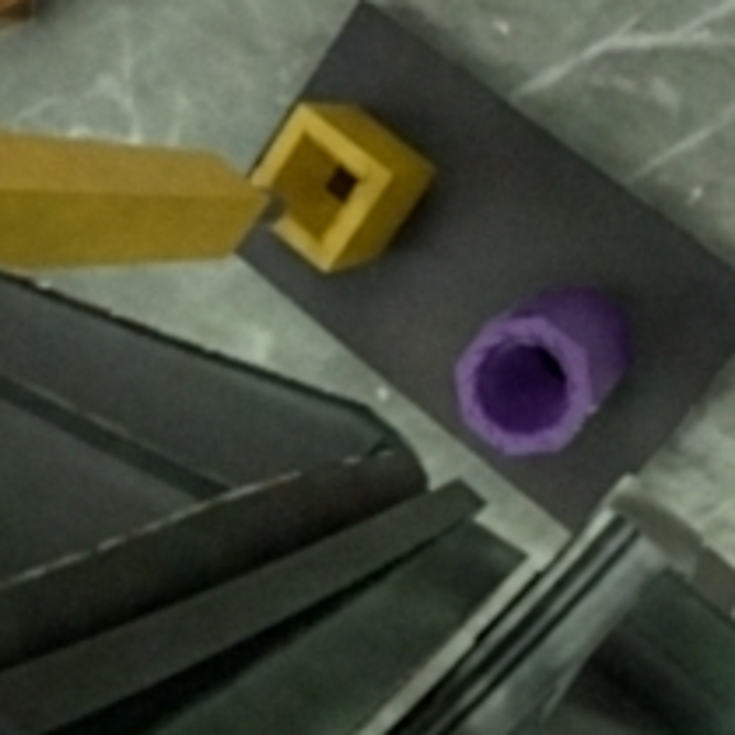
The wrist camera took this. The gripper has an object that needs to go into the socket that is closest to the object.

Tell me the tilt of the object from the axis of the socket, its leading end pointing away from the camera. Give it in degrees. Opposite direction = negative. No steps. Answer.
1

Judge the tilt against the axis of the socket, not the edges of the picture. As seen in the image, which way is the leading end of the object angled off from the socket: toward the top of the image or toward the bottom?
bottom

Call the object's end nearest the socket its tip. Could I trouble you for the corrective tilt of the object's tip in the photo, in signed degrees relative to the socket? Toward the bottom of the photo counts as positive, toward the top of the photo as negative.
-4°

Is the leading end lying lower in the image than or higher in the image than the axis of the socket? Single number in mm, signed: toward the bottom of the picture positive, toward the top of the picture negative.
2.8

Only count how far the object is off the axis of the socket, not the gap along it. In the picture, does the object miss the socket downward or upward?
It misses downward in the picture.

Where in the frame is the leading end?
x=273, y=206

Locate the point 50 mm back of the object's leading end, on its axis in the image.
x=141, y=204

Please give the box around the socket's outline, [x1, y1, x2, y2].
[263, 132, 364, 243]

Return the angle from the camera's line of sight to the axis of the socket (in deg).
24°

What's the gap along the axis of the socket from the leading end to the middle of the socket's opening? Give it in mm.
21.7 mm

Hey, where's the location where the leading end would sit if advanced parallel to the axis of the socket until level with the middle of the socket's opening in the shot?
x=317, y=200

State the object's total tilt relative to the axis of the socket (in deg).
4°
